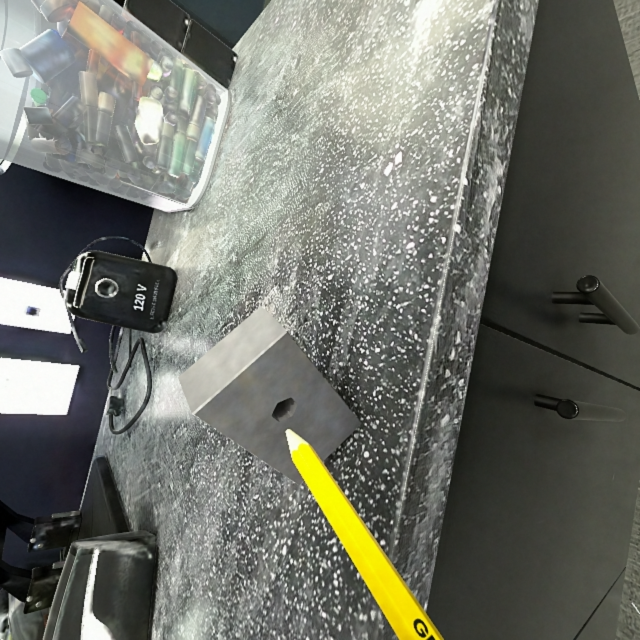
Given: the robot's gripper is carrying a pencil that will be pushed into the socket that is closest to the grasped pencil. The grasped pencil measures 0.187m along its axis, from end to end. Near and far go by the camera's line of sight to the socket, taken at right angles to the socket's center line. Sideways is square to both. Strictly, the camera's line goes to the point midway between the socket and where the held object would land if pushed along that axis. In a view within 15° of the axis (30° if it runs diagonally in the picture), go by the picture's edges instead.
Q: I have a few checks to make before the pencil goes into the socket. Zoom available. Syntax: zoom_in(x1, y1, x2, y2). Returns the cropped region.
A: zoom_in(250, 390, 380, 520)
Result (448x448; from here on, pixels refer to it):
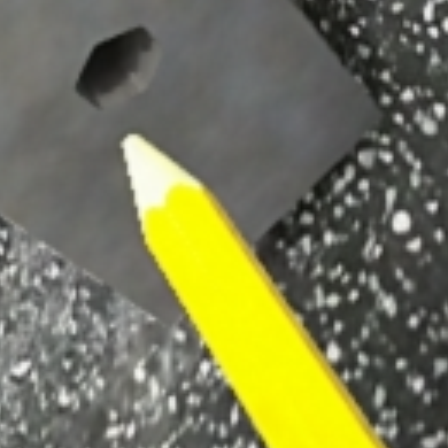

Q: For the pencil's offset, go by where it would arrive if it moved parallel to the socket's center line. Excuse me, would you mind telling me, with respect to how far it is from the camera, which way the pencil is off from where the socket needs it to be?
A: Too near the camera

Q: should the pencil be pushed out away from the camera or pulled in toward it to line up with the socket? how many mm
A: pushed out away from the camera, 2.7 mm

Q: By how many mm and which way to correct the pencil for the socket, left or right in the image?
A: 3.4 mm right

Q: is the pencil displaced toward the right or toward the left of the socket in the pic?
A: toward the left
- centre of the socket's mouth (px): [120, 68]
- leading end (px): [129, 139]
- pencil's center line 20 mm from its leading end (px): [227, 292]
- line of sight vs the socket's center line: 48°
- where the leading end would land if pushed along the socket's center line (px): [84, 73]
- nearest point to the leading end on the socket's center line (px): [167, 131]
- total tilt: 2°
